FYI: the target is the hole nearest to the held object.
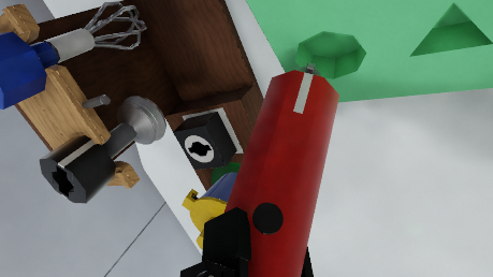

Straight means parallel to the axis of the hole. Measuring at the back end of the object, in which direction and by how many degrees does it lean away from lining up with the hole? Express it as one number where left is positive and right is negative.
+7°
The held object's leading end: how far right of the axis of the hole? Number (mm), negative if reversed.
-10
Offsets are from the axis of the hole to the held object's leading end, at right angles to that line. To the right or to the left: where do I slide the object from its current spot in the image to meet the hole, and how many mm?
To the right, 10 mm
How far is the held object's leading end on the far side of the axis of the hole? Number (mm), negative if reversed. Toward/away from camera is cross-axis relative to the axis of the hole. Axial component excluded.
-3
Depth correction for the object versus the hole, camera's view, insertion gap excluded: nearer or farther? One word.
farther
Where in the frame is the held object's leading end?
(309, 71)
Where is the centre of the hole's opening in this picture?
(328, 57)
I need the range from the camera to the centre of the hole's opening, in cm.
17.2 cm
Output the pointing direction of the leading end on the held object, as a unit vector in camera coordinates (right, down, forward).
[0.32, -0.84, 0.43]
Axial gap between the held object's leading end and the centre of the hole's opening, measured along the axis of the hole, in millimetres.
13 mm
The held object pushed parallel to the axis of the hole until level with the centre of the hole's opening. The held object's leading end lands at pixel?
(311, 52)
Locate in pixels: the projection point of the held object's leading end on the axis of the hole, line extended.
(327, 76)
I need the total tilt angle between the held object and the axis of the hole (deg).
7 deg
